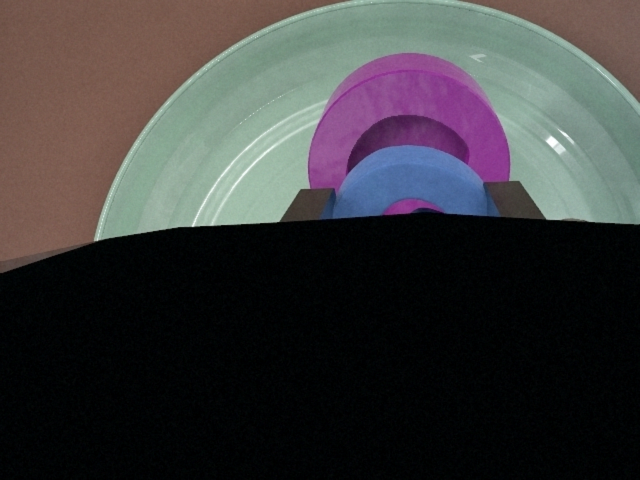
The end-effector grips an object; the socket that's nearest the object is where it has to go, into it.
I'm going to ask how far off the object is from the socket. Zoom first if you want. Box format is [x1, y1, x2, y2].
[200, 0, 540, 340]
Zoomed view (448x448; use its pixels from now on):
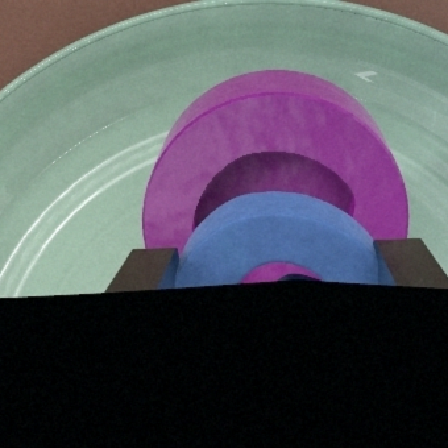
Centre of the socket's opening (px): [273, 226]
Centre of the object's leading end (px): [275, 282]
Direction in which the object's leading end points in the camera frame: [0.10, -0.39, 0.92]
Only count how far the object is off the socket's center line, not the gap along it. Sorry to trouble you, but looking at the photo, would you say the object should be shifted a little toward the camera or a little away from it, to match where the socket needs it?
away
